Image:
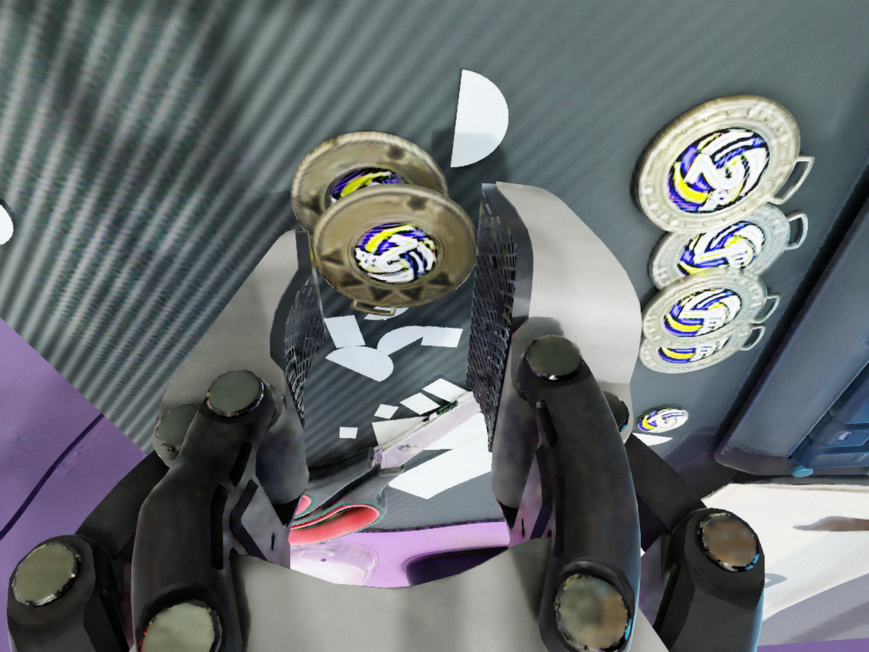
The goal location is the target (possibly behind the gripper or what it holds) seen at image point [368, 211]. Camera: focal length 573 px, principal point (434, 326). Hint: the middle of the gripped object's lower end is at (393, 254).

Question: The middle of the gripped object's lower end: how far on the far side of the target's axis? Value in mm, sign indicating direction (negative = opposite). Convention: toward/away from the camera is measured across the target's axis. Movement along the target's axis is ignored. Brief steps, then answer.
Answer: Leading end at (393, 254), target at (368, 211)
Gap along the axis ≈ 11.8 mm
Pushed straight on, it lands at (393, 220)
Its miss has a component of 9.1 px away from the camera
Scale that way ≈ 3.19 px/mm
Offset = 9.1 / 3.19 = 2.9 mm
=> 2.9
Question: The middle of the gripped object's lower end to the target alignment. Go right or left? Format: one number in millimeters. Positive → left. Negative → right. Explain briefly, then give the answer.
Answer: Leading end at (393, 254), target at (368, 211)
Gap along the axis ≈ 11.8 mm
Pushed straight on, it lands at (393, 220)
Its miss has a component of 24.9 px right
Scale that way ≈ 4.13 px/mm
Offset = 24.9 / 4.13 = 6.0 mm
=> 6.0
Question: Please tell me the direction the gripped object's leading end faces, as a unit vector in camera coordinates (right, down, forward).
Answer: [-0.05, -0.78, 0.63]
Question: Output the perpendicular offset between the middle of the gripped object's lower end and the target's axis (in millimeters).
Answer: 6.7 mm
